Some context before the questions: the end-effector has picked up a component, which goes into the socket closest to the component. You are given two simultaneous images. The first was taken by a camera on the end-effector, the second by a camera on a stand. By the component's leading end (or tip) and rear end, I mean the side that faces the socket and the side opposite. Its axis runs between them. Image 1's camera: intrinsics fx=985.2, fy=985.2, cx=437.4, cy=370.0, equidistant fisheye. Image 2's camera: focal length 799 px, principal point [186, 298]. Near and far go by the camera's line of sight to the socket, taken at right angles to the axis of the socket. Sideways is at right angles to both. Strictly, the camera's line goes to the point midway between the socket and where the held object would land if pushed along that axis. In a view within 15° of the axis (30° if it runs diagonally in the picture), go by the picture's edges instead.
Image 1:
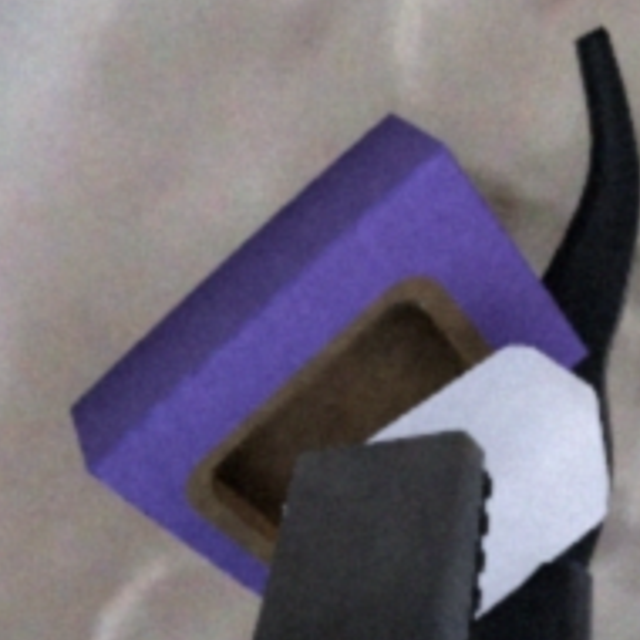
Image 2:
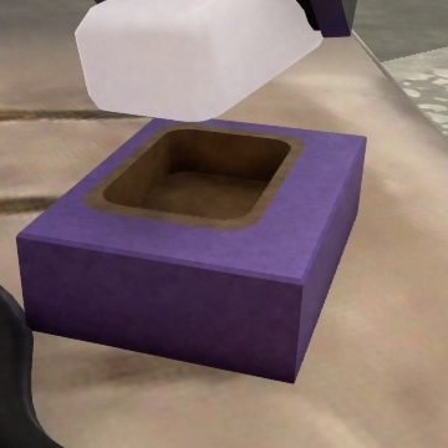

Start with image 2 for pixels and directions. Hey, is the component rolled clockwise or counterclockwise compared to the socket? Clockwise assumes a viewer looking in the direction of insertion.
clockwise

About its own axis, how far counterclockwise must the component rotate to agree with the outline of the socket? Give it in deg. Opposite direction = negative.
17

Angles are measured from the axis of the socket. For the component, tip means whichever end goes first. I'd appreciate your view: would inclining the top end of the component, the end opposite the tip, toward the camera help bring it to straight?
No

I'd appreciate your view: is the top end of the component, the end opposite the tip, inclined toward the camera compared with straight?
Yes

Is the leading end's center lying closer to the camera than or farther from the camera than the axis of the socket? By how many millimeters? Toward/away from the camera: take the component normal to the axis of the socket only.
5.0 mm closer

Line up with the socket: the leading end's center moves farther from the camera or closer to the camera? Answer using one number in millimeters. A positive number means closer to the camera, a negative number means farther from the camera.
-5.0

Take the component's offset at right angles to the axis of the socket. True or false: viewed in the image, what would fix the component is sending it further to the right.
False

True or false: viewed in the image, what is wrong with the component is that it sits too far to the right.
True
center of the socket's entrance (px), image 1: [356, 438]
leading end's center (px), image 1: [422, 476]
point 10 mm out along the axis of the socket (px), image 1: [383, 474]
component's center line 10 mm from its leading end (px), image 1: [468, 518]
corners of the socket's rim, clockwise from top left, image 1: [195, 483], [411, 286], [501, 396], [308, 570]
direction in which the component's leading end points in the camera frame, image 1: [-0.58, -0.45, 0.68]
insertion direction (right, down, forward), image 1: [-0.44, -0.46, 0.77]
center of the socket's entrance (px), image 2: [202, 168]
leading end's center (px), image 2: [213, 77]
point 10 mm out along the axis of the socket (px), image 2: [203, 116]
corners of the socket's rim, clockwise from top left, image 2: [92, 201], [172, 126], [296, 141], [242, 223]
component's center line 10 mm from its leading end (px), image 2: [205, 17]
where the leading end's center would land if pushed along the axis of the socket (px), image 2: [211, 179]
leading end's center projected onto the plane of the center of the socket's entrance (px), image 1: [366, 407]

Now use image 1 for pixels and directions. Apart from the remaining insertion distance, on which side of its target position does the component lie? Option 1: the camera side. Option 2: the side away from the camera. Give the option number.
1

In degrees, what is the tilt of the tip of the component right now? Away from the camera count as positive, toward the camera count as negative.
-7°
